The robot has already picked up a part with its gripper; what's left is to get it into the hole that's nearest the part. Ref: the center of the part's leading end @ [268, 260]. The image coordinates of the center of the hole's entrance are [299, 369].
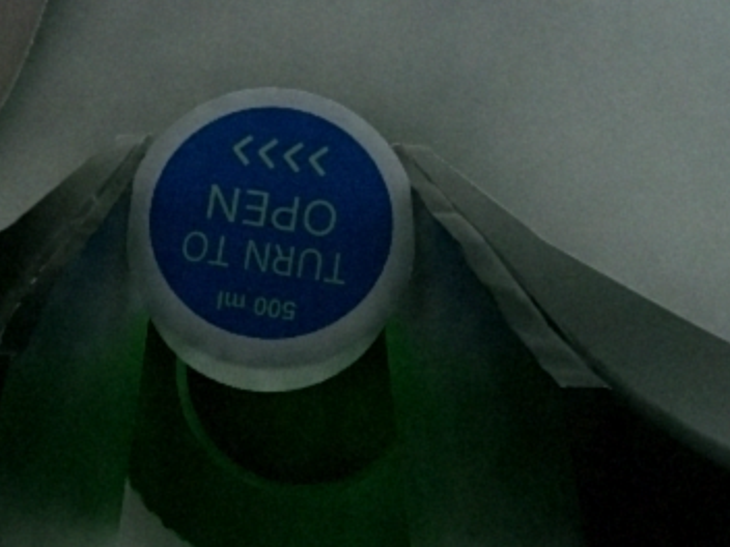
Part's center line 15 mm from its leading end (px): [270, 223]
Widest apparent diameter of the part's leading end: 262 px
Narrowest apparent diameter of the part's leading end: 251 px
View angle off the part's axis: 14.8°
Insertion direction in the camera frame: [0.09, 0.10, 0.99]
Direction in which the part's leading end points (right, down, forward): [0.03, 0.28, 0.96]

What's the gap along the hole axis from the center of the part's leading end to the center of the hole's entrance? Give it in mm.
Unclear when looking along the axis: roughly 10 to 24 mm. A look from the side would help.
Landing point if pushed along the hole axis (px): [273, 268]
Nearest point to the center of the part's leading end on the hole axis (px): [297, 374]

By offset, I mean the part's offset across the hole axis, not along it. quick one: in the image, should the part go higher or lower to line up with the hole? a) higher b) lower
b

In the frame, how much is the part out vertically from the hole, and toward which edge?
13 mm, toward the top edge

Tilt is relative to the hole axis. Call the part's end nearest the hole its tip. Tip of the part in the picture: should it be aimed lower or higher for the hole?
higher

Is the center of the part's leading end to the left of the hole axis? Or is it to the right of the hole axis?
Left

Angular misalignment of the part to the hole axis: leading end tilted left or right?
Left

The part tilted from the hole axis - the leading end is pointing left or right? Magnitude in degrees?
Left, 3.6°
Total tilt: 11.4°
